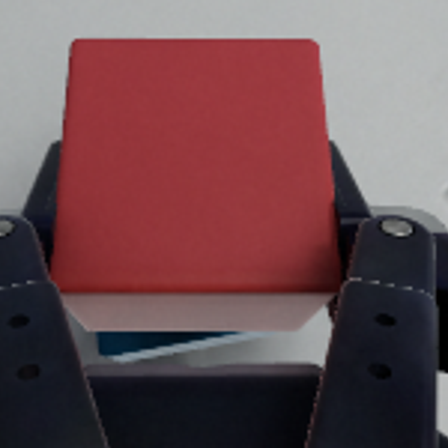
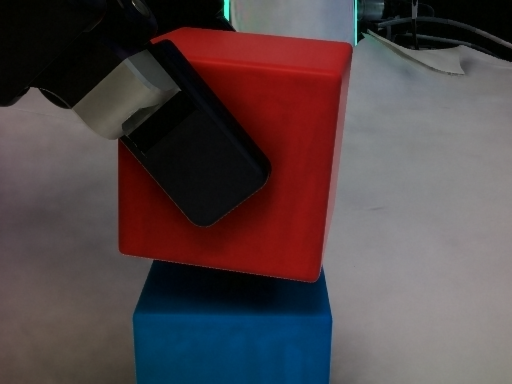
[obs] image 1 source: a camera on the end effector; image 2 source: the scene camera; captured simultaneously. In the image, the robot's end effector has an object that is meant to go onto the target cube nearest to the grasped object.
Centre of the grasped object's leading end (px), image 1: (193, 225)
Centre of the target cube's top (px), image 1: (181, 238)
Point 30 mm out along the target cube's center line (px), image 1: (178, 213)
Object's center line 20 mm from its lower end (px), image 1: (193, 200)
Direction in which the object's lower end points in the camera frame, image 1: [-0.01, 0.48, 0.88]
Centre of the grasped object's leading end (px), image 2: (236, 230)
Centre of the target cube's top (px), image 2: (236, 272)
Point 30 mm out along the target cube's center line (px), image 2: (235, 170)
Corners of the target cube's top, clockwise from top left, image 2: (160, 236), (319, 238), (333, 317), (130, 314)
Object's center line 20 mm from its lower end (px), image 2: (240, 160)
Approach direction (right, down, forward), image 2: [-0.01, 0.95, 0.32]
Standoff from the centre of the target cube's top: 14 mm
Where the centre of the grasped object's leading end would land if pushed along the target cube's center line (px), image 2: (236, 277)
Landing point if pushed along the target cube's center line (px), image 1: (193, 235)
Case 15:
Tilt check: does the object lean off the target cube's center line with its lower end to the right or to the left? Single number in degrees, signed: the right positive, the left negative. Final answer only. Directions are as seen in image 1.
-0.8
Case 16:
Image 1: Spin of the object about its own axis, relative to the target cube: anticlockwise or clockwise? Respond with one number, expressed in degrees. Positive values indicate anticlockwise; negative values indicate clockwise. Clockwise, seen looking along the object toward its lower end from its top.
-9.2
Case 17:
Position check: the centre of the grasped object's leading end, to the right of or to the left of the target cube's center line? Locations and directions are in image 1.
Right
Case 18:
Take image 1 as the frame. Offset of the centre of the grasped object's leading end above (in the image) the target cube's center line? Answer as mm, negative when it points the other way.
1
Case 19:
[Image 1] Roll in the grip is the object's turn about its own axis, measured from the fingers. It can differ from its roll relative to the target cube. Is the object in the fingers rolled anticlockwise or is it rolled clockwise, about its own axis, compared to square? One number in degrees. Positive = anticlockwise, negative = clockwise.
-0.3
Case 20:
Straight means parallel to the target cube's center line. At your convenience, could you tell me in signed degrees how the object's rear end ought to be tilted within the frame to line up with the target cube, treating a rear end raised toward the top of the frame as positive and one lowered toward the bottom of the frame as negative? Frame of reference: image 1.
-3.8°
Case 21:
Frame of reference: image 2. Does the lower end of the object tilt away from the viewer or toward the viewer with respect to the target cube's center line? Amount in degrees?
Away, 1.6°
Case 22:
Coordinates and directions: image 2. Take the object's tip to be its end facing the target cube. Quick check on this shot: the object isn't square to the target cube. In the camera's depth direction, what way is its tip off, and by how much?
Away from the camera, 1.6°
